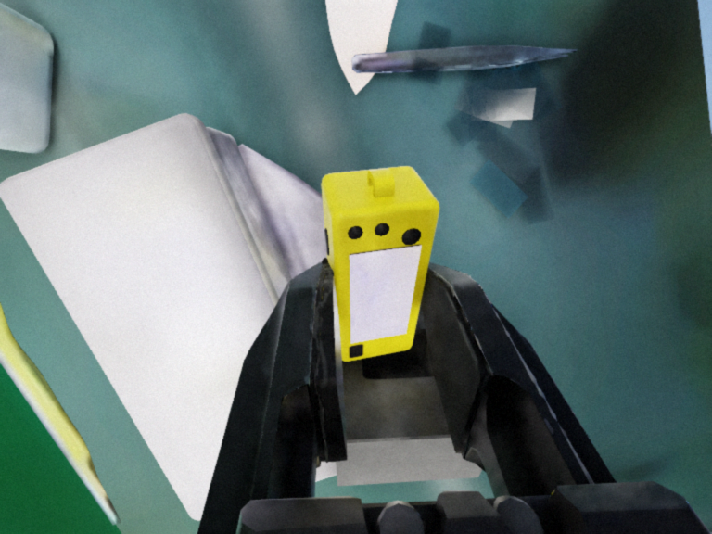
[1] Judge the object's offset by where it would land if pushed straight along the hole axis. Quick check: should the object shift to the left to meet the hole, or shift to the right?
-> It should shift to the right.
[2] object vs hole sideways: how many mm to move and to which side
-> 11.0 mm, right
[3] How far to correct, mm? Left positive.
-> -11.0 mm
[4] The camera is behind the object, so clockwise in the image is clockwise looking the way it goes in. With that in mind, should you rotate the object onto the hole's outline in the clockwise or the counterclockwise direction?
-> Rotate it in the clockwise direction.
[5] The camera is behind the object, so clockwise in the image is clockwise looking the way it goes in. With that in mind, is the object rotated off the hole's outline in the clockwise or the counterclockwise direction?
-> It's rotated off in the counterclockwise direction.
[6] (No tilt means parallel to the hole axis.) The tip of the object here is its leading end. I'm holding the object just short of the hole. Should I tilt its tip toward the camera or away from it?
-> Toward the camera.
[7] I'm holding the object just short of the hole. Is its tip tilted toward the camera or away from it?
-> Away from the camera.
